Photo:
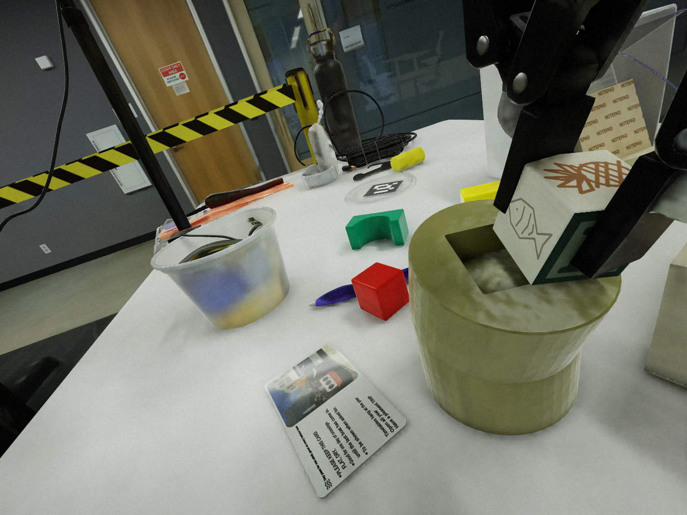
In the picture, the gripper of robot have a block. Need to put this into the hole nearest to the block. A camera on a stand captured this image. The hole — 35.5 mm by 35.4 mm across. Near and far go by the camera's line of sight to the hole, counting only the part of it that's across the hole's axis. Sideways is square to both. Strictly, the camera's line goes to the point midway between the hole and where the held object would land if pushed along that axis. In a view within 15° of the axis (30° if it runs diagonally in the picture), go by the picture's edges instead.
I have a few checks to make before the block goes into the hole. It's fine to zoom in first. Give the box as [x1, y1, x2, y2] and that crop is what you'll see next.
[307, 30, 687, 410]
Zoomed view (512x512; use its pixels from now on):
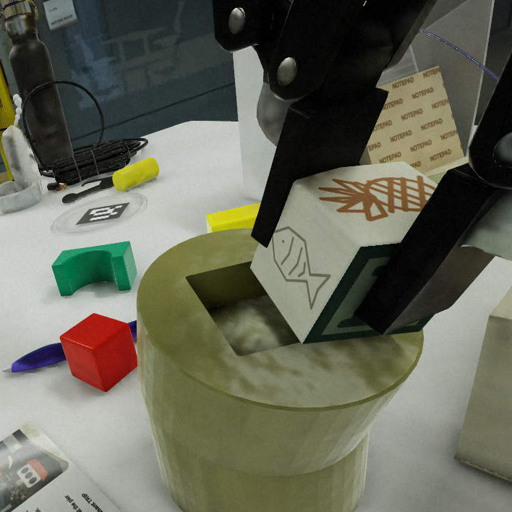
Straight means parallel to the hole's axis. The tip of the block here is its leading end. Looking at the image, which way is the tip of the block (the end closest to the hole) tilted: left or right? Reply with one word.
left
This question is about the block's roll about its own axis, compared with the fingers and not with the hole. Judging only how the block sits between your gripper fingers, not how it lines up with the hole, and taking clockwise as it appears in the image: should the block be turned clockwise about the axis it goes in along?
No
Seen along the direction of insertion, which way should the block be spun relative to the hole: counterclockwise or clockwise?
It should be spun counterclockwise.
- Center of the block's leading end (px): x=326, y=297
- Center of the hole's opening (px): x=265, y=299
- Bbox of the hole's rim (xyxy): [184, 252, 364, 357]
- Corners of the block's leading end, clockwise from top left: x=248, y=267, x=347, y=257, x=420, y=332, x=301, y=346
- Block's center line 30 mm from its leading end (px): x=382, y=200
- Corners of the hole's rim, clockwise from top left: x=184, y=276, x=287, y=252, x=364, y=327, x=237, y=357
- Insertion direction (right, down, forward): [0.16, 0.71, 0.69]
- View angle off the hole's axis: 48°
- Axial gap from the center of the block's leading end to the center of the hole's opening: 6.5 mm
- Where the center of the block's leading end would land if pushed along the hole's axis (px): x=319, y=314
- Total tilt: 6°
